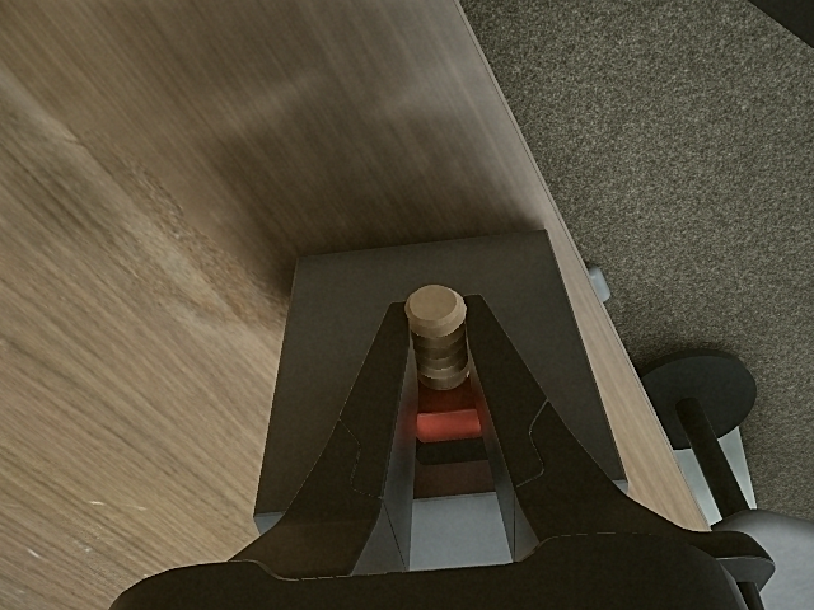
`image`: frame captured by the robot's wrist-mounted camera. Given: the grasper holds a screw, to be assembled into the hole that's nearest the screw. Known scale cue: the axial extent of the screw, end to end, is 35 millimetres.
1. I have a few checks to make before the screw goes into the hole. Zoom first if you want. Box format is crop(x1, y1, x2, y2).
crop(290, 200, 640, 550)
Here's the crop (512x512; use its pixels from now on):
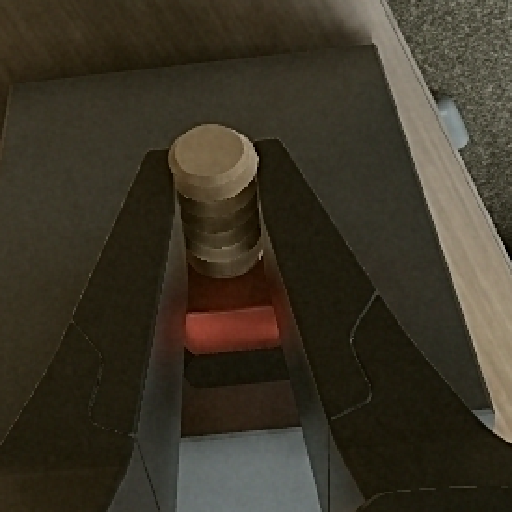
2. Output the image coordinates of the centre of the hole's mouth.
(237, 318)
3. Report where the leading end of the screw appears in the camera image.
(230, 289)
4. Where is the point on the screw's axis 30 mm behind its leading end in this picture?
(214, 172)
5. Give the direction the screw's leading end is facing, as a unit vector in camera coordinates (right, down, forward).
[0.12, 0.65, 0.75]
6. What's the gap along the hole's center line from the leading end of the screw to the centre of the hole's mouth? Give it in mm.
4.5 mm
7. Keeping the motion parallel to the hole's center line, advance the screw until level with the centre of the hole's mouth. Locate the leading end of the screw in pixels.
(232, 308)
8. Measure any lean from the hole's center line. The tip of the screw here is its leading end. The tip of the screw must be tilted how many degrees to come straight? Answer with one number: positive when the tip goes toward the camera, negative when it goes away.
+10°
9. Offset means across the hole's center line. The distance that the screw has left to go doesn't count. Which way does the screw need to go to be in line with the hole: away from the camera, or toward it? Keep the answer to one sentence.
It needs to go toward the camera.
